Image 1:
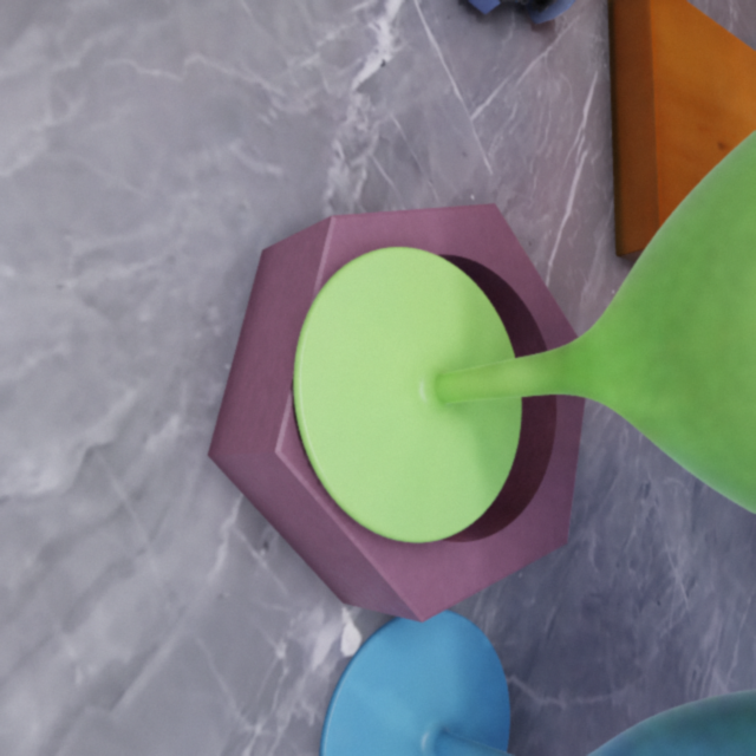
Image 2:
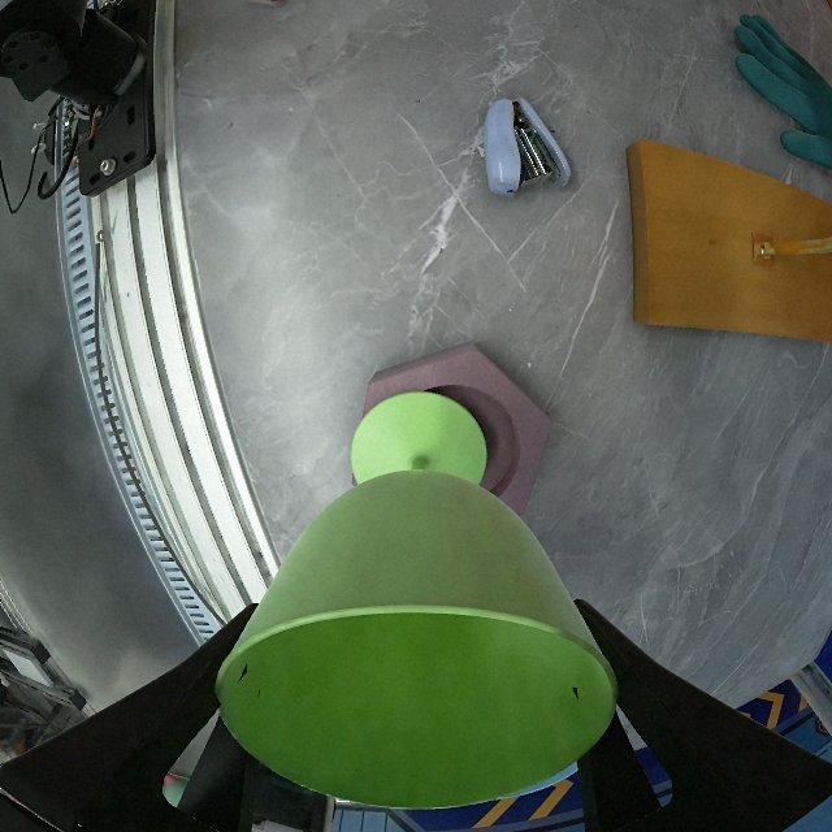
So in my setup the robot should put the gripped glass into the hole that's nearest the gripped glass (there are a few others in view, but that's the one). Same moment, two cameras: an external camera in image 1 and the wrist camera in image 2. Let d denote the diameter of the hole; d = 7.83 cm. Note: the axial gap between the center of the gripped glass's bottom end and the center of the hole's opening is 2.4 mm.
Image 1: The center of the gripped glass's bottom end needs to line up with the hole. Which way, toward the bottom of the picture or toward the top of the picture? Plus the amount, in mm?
Down, 2 mm

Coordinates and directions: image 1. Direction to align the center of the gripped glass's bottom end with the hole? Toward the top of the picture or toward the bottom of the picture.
Down
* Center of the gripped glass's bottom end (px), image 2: (418, 458)
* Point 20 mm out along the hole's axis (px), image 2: (453, 468)
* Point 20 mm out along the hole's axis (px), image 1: (518, 389)
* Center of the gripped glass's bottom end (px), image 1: (418, 392)
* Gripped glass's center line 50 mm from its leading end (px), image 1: (580, 368)

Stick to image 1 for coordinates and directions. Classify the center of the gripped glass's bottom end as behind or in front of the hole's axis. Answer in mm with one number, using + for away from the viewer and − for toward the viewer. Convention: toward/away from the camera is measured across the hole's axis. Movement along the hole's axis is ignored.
-18

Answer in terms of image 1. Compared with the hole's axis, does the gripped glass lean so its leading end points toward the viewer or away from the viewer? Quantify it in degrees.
Toward, 1°
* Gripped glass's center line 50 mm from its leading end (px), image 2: (418, 499)
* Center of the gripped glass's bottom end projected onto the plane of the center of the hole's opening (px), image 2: (418, 456)
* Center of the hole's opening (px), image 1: (463, 395)
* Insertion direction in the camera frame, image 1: [-0.61, 0.10, 0.79]

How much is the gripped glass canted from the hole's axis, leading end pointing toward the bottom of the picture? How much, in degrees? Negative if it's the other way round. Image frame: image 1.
0
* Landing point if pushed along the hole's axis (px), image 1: (412, 393)
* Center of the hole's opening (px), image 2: (451, 454)

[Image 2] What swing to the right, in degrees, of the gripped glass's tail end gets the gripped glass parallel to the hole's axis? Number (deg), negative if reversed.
-1
